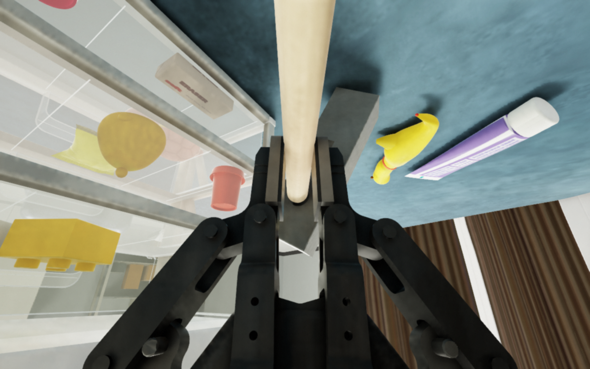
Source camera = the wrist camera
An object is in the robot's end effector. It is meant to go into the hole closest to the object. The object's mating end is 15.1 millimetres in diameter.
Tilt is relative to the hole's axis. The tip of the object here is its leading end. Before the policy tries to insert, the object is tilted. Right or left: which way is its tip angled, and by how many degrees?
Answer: Left, 15 degrees
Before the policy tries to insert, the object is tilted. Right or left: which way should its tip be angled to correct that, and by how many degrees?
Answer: Right, 15 degrees
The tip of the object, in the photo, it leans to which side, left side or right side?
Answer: left
